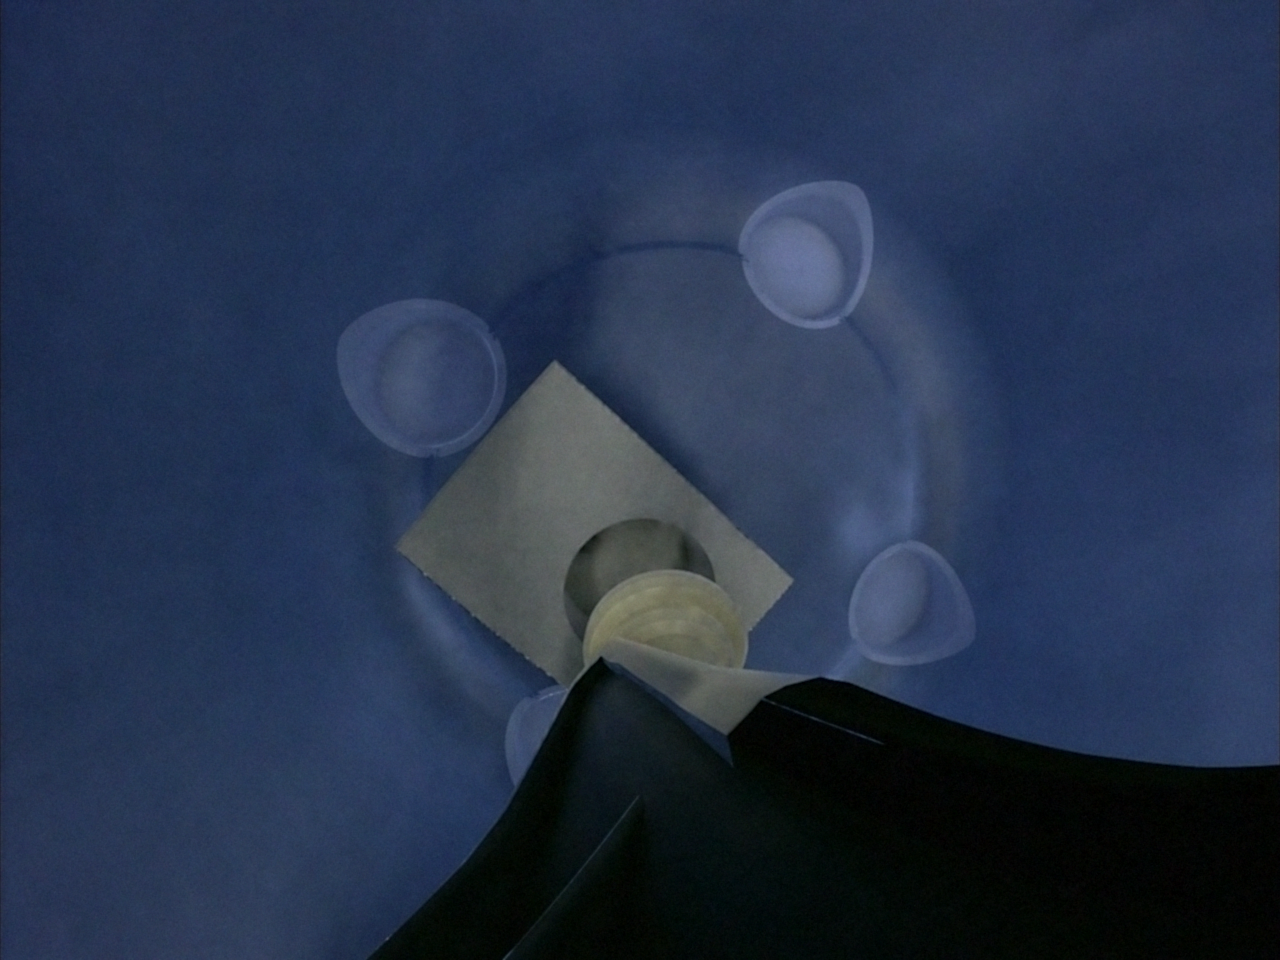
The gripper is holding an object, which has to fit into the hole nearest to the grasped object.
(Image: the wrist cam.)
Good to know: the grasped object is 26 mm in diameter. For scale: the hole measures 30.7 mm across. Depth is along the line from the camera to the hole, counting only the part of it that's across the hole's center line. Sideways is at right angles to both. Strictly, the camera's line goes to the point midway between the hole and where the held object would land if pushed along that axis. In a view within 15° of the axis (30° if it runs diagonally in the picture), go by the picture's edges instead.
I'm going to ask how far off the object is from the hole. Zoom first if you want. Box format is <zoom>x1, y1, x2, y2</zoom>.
<zoom>520, 440, 860, 780</zoom>
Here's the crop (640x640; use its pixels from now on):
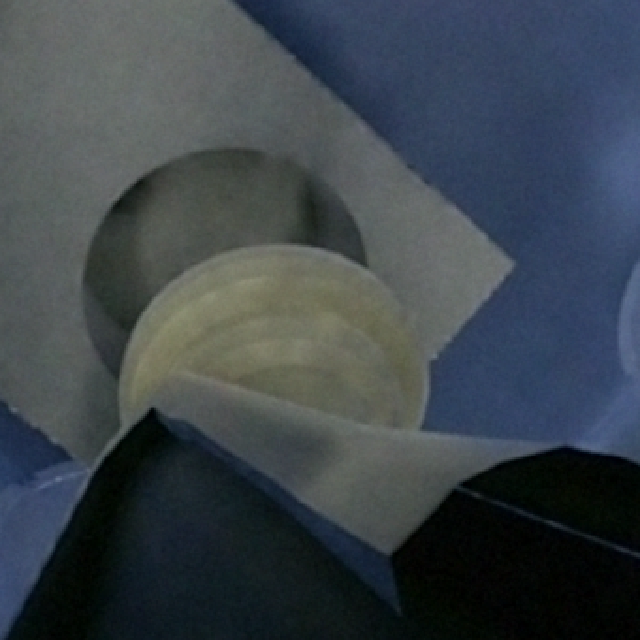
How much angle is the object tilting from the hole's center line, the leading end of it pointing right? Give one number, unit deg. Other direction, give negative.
+8
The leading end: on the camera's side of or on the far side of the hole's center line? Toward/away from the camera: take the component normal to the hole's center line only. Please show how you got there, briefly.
Leading end at [272, 379], hole at [228, 291]
Gap along the axis ≈ 21.5 mm
Pushed straight in, it lands at [233, 305]
Its miss has a component of 15.3 px away from the camera
Scale that way ≈ 8.94 px/mm
Offset = 15.3 / 8.94 = 1.7 mm
Final answer: Far side
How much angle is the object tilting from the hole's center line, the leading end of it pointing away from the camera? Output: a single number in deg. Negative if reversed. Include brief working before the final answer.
Leading end at [272, 379]
10 mm back along its center line: [284, 442]
If it were straight, that would be at [297, 425]
The difference has a component of 9.3 px away from the camera
At about 11.32 px/mm, that's 9.3 / 11.32 = 0.8 mm
Its back end leans asin(0.8 / 10) = 5° that way, so its leading end points towards the camera
Final answer: -5
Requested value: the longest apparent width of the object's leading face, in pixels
298 px
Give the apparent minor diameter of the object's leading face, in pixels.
254 px
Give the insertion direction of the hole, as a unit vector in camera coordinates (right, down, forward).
[-0.15, -0.09, 0.99]
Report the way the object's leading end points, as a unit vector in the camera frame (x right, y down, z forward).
[-0.05, -0.22, 0.97]
